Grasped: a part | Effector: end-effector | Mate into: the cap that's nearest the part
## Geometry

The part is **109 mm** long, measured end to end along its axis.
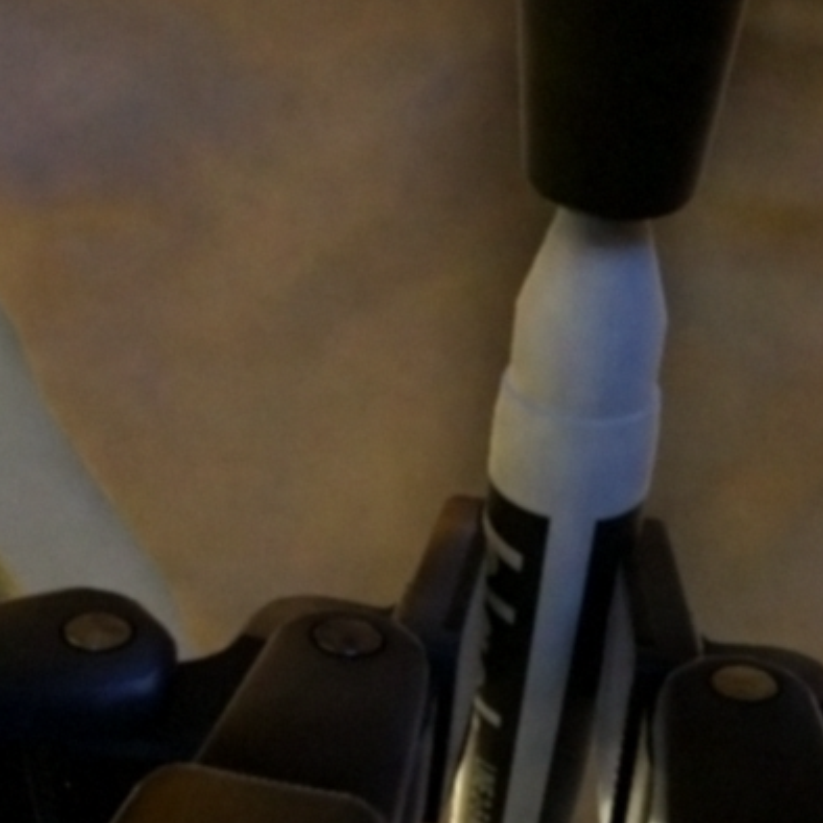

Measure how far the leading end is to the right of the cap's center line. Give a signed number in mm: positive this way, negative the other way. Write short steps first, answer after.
Leading end at (604, 208), cap at (610, 176)
Gap along the axis ≈ 3.5 mm
Pushed straight in, it lands at (608, 175)
Its miss has a component of 1.8 px to the left
Scale that way ≈ 11.17 px/mm
Offset = 1.8 / 11.17 = 0.2 mm
So: -0.2
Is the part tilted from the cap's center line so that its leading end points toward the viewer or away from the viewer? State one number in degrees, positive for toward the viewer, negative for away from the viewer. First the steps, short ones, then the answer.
Leading end at (604, 208)
50 mm back along its center line: (546, 620)
If it were straight, that would be at (558, 546)
The difference has a component of 82.3 px toward the viewer
At about 6.53 px/mm, that's 82.3 / 6.53 = 12.6 mm
Its tail end leans asin(12.6 / 50) = 15° that way, so its leading end points away from the viewer
So: -15
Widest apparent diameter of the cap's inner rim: 163 px
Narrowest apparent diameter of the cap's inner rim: 76 px
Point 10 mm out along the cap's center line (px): (599, 268)
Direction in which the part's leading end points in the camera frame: [0.09, -0.96, -0.28]
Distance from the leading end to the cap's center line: 0.2 mm
